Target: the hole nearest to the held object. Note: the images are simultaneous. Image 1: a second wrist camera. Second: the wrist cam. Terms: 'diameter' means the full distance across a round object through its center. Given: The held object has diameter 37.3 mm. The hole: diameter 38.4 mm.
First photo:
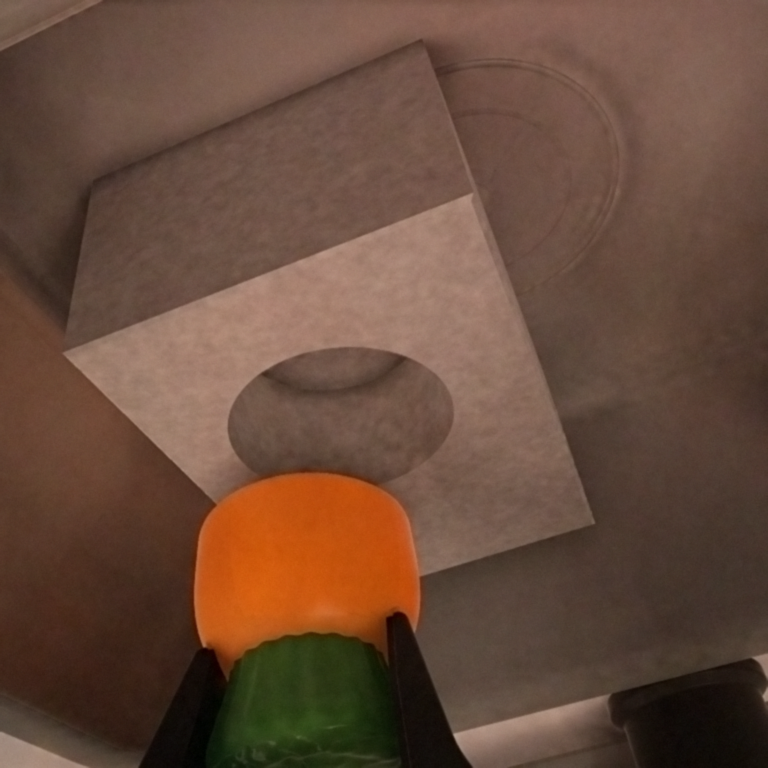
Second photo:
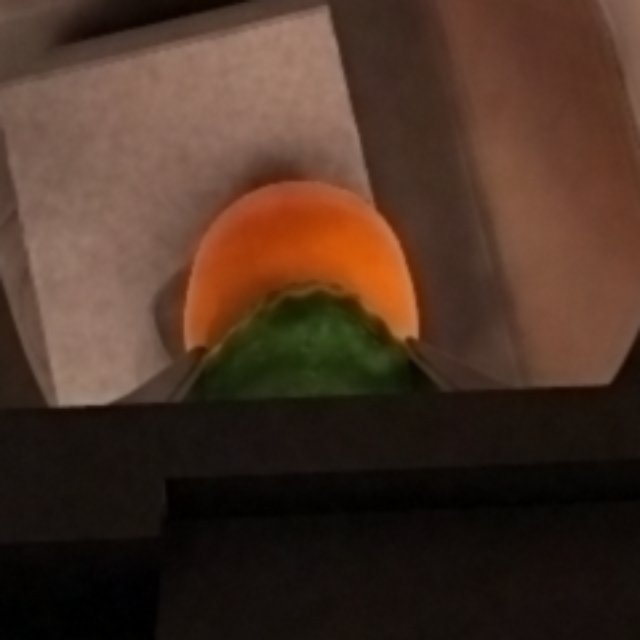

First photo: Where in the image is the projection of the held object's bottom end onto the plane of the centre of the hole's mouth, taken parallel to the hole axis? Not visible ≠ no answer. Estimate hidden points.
(302, 489)
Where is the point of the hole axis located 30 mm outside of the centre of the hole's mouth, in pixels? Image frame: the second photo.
(232, 451)
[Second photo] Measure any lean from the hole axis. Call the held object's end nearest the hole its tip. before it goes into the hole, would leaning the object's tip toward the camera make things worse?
yes
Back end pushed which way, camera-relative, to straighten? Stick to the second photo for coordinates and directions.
Toward the camera.
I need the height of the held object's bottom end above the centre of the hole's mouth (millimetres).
10.1
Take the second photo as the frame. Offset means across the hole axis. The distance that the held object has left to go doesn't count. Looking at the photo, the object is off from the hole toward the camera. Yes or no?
Yes
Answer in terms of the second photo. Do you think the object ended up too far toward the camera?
Yes
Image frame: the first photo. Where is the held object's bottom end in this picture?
(305, 537)
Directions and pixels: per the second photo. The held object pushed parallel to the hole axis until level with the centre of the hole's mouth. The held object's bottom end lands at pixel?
(299, 265)
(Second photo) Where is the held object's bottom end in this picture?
(299, 287)
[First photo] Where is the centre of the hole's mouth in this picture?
(342, 426)
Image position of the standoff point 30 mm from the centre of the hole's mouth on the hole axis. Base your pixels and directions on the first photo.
(361, 584)
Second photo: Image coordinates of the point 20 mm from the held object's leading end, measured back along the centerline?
(301, 346)
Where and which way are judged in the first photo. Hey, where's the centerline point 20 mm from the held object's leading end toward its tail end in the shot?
(312, 641)
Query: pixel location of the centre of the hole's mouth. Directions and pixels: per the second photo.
(241, 359)
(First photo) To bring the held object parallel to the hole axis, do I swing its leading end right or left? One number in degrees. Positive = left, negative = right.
0
